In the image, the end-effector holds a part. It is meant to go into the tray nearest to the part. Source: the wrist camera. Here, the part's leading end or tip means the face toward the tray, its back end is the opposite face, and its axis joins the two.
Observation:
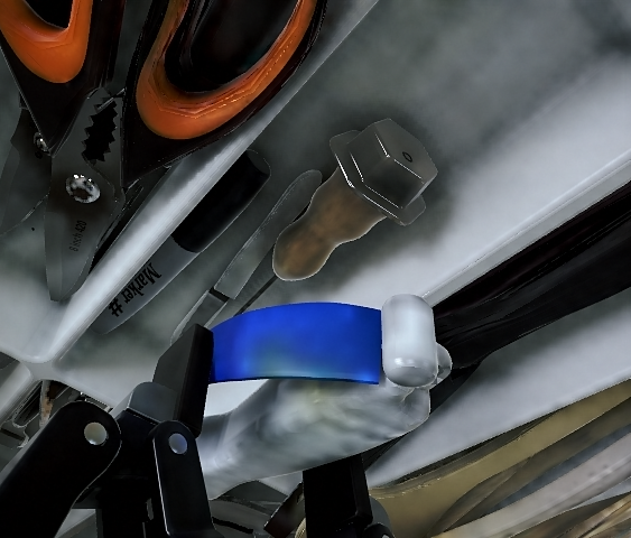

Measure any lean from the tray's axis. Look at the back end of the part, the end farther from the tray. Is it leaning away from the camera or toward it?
Away
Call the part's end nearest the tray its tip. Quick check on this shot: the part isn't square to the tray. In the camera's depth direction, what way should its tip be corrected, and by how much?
Away from the camera, 6°
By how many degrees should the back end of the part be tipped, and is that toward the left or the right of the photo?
4°, toward the right.
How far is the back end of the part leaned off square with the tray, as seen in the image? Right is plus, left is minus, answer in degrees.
-4°
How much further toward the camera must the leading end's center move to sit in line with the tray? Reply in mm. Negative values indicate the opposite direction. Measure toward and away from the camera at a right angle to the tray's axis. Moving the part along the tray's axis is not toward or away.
21.3
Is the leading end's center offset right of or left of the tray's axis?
left
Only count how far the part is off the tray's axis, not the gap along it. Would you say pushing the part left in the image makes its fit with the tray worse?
Yes
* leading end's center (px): x=255, y=379
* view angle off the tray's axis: 38 deg
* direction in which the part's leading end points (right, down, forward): [0.16, -0.69, 0.71]
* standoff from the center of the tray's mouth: 38.7 mm
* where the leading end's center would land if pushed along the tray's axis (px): x=266, y=304
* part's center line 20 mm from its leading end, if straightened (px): x=248, y=429
